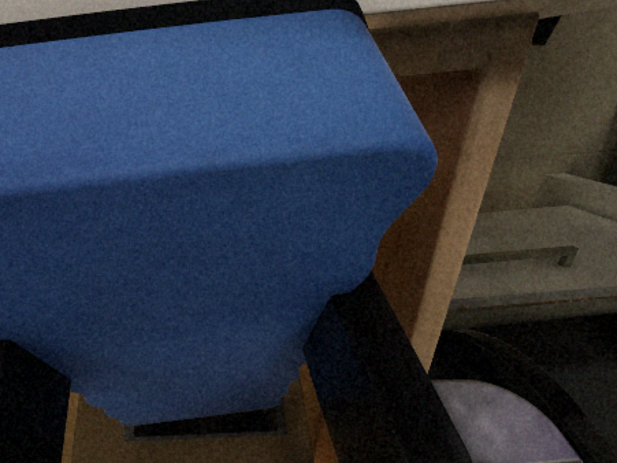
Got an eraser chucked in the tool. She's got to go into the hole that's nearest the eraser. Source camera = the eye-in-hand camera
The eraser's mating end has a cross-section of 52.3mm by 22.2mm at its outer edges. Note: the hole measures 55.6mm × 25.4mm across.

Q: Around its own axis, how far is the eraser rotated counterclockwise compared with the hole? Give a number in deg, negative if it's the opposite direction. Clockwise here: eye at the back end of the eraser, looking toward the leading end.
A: 4
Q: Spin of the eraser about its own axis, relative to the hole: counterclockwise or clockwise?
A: counterclockwise
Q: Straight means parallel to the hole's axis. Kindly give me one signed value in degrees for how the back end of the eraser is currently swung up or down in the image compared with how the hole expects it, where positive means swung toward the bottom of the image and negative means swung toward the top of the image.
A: +3°
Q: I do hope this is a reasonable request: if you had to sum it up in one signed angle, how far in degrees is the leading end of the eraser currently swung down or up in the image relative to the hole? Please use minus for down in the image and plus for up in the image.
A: +3°
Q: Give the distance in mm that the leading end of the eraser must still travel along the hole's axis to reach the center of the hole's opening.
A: Can't tell exactly from nearly end-on: roughly 15 to 31 mm. A look from the side would settle it.
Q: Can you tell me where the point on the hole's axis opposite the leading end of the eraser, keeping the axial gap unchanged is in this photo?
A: (202, 383)
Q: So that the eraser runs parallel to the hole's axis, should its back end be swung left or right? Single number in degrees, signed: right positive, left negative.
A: 1
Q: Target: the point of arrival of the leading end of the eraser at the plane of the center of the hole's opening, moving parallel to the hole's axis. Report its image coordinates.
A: (200, 401)
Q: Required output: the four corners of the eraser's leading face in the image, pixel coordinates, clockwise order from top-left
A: (127, 362), (261, 345), (273, 408), (129, 427)
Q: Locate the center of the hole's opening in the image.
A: (204, 400)
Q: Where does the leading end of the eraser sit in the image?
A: (198, 384)
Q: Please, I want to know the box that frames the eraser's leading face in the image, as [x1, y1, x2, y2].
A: [127, 345, 273, 427]
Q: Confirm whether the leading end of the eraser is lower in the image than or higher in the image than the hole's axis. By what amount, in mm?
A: lower, 0.4 mm
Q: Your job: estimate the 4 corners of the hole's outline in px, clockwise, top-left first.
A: (135, 372), (270, 366), (278, 430), (132, 437)
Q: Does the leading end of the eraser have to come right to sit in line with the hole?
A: yes
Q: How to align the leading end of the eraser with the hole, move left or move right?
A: right
